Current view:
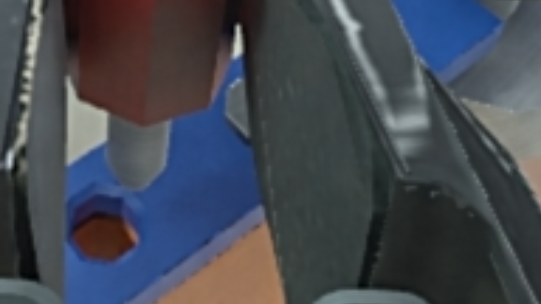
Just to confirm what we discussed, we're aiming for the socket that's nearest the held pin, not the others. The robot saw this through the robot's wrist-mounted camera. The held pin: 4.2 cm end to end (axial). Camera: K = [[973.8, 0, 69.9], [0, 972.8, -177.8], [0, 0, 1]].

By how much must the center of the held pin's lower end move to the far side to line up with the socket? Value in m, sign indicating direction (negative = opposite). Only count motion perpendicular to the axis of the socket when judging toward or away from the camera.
-0.002
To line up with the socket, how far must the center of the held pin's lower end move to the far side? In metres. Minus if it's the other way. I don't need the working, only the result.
-0.002
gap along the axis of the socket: 0.008 m
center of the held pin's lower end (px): x=134, y=175
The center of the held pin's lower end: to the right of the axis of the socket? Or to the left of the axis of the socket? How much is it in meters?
right, 0.003 m
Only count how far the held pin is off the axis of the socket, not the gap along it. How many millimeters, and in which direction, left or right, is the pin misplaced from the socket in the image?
3 mm, right
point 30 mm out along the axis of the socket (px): x=110, y=82
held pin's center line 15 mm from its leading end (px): x=140, y=94
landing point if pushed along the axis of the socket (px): x=131, y=207
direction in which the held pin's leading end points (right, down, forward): [-0.01, 0.80, 0.60]
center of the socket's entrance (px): x=104, y=223
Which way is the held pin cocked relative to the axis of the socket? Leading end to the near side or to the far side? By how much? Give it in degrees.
near side, 5 deg
